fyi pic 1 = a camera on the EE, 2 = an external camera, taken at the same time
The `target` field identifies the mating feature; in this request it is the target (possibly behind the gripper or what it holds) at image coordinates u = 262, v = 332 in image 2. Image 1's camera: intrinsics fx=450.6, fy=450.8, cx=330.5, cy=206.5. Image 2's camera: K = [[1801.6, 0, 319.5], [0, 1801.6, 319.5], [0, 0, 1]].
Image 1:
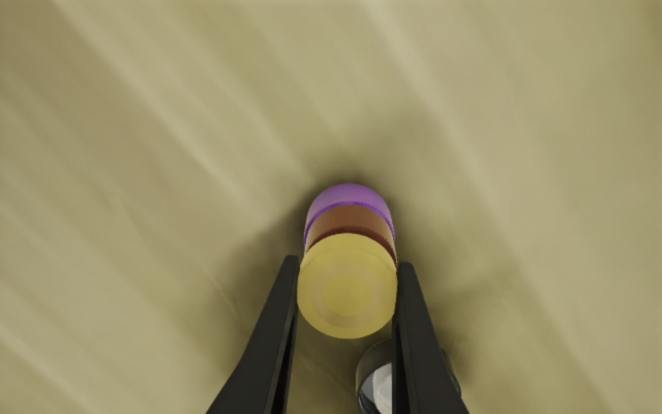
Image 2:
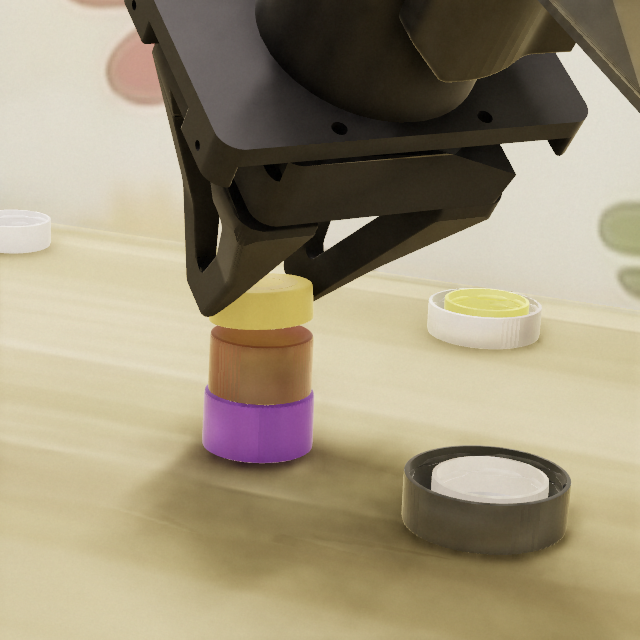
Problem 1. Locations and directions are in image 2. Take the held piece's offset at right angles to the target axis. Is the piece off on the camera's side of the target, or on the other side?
the camera's side
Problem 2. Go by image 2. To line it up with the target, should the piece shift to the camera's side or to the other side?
the other side
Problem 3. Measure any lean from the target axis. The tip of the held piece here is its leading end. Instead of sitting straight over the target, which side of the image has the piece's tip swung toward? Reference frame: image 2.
Right
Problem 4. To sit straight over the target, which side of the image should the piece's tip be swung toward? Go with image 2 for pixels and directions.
Left
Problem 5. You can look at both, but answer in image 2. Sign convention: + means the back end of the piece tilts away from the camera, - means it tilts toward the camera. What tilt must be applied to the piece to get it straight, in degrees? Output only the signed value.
-3
